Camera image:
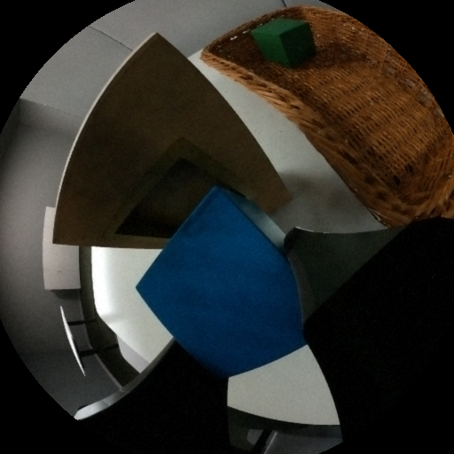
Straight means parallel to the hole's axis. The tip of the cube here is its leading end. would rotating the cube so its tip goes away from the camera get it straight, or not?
yes
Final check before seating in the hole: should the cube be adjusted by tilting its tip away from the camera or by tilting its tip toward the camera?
It should be adjusted by tilting its tip 3.2° away from the camera.
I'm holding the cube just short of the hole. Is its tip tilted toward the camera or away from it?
Toward the camera.
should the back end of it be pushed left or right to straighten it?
left
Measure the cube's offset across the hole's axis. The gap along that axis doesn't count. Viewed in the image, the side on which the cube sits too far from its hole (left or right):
Right
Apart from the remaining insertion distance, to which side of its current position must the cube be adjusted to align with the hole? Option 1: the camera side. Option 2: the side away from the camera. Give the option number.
2
